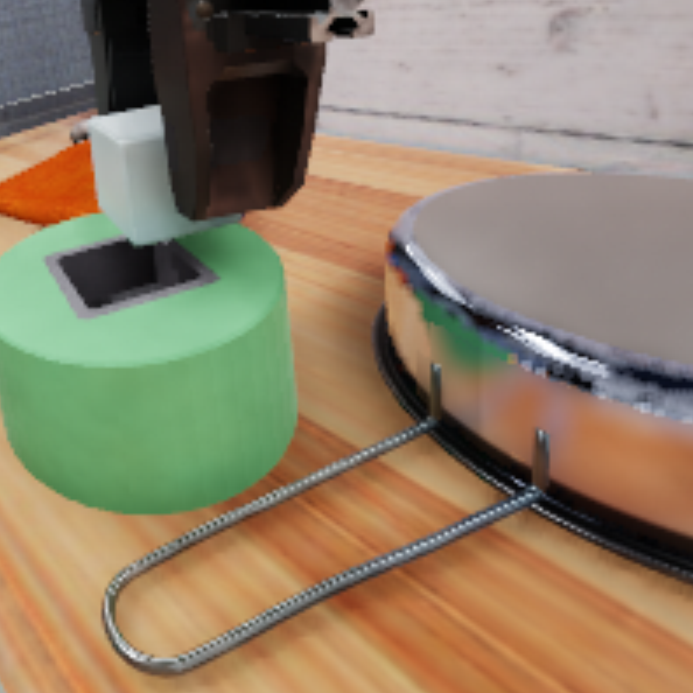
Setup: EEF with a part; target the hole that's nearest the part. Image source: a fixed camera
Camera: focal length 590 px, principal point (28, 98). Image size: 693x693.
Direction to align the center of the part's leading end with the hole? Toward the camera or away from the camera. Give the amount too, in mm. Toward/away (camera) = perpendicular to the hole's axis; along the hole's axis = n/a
toward, 2.1 mm
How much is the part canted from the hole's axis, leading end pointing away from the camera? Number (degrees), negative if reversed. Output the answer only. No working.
0
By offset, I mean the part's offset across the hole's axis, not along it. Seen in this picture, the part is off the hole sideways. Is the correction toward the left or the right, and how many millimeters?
Toward the left, 11.1 mm
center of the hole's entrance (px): (123, 267)
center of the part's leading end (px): (165, 216)
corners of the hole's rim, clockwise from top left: (54, 258), (151, 232), (203, 277), (88, 311)
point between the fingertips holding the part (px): (191, 189)
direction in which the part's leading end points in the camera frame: [0.16, 0.97, 0.19]
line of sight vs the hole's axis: 62 deg
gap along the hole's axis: 10.6 mm
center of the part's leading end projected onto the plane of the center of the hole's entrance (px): (171, 258)
